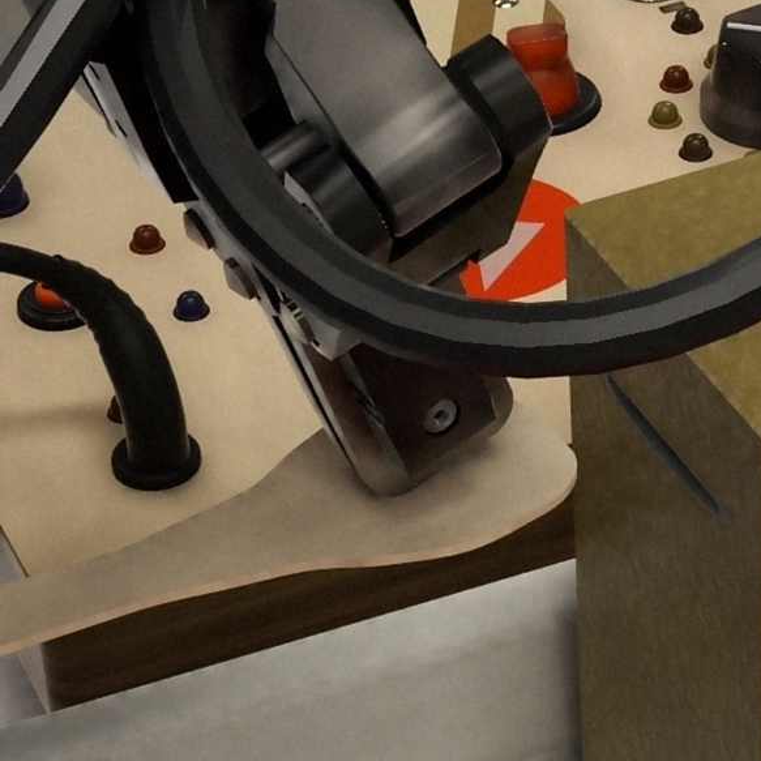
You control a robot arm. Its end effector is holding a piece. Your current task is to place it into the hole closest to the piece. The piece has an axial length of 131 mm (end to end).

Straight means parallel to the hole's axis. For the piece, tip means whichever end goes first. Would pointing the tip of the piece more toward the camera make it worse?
No
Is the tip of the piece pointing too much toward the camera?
No
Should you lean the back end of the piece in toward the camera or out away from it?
away
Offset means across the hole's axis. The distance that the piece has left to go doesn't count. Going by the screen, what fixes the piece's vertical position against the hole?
Bring it lower
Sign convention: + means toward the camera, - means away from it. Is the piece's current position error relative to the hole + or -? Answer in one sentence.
The error is +.
